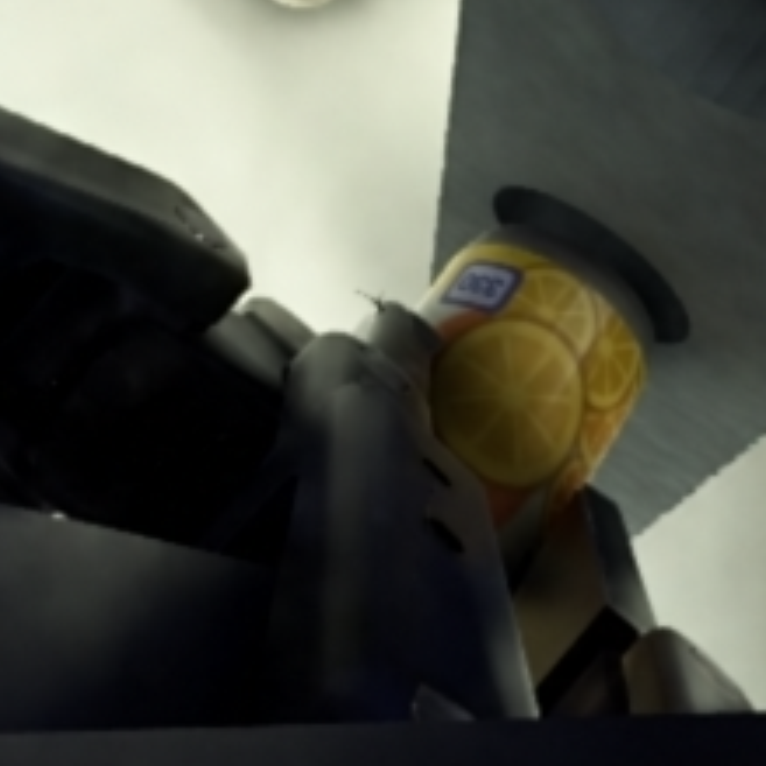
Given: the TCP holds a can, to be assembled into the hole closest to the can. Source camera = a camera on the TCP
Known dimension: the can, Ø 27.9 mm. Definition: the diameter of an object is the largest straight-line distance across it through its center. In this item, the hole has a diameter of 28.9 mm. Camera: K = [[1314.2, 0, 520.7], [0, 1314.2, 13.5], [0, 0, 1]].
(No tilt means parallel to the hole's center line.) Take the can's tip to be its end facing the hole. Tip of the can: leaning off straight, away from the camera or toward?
Away

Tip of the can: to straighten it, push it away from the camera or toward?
Toward

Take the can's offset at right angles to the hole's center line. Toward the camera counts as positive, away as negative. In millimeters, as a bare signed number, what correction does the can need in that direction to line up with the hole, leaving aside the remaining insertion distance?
6.5

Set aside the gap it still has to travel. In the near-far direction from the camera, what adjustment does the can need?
Move it nearer the camera.

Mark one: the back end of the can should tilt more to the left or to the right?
left

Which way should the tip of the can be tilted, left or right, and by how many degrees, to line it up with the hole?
Right, 2 degrees
